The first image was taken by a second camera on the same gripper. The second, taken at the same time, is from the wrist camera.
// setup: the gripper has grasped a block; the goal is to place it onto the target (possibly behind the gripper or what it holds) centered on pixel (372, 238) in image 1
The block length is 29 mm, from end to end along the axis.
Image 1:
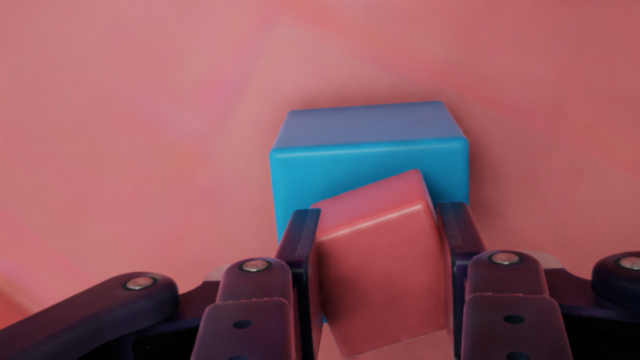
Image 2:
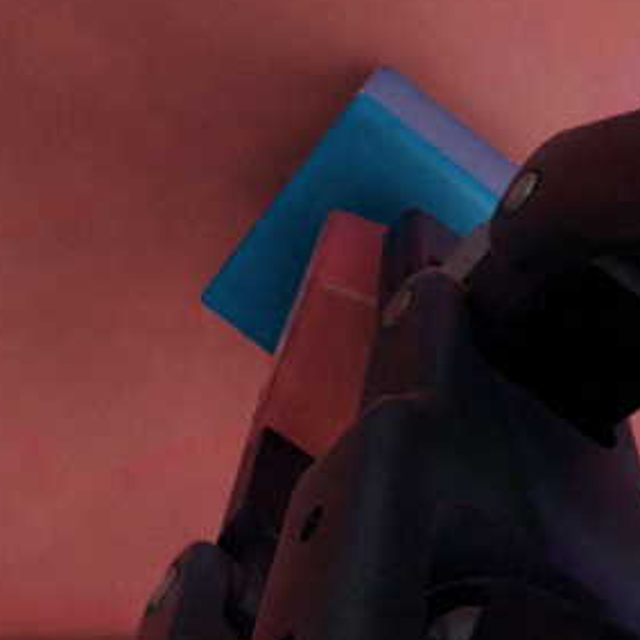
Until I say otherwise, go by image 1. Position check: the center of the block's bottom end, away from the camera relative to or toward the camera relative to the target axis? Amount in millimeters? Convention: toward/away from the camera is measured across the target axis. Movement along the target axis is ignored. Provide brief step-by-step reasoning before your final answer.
Image 1: leading end at [382, 237], target at [372, 238]
Image 2: leading end at [381, 306], target at [385, 285]
Let g be the gap along the axis, d the offset away from image 1's camera, and s the offset to the right in image 1
s ≈ 2.5 mm
In image 1 it looks -0.1 mm out along the axis: 0.4 g + 0.92 d - 0.02 s = -0.1
In image 2 it looks 3.6 mm out along the axis: 0.39 g - 0.37 d + 0.84 s = 3.6
Solving: g = 2.7 mm, d = -1.2 mm
Final answer: Toward, 1.2 mm

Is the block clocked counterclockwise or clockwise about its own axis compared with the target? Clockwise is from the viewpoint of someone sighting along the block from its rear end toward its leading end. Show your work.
Across its leading end, its midline runs from [328, 255] to [438, 219]
Matched to the target, that would run from [325, 239] to [441, 235]
So it's rolled about 17° counterclockwise
Final answer: Counterclockwise

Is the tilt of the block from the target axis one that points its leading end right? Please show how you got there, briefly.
Leading end at [382, 237]
20 mm back along its center line: [382, 267]
If it were straight, that would be at [386, 273]
The difference has a component of 3.2 px left
At about 4.5 px/mm, that's 3.2 / 4.5 = 0.7 mm
Its rear end leans asin(0.7 / 20) = 2° that way, so its leading end points right
Final answer: Yes

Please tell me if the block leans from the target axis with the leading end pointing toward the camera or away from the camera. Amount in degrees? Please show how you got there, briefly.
If it were straight, the block would be seen about 24° from end-on
It's seen about 19° from end-on
Its rear end leans 24 - 19 = 5° toward the camera, so its leading end points away from the camera
Final answer: Away, 5°
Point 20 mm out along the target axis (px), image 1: [374, 273]
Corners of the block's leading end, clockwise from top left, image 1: [308, 203], [418, 165], [456, 271], [348, 304]
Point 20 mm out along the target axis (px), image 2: [373, 336]
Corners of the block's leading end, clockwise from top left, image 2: [331, 203], [489, 260], [428, 403], [275, 350]
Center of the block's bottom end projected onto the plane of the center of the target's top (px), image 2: [382, 300]
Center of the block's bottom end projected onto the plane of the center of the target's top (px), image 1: [382, 233]

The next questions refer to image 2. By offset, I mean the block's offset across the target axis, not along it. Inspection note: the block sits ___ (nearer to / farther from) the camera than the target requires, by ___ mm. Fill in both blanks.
Farther from, 2.8 mm

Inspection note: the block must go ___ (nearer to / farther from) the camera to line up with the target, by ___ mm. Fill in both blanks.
Nearer to, 2.8 mm

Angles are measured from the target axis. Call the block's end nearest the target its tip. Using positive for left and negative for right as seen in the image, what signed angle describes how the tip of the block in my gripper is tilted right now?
5°

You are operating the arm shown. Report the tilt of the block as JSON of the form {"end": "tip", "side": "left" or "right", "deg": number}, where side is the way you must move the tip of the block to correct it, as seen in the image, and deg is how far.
{"end": "tip", "side": "right", "deg": 5}
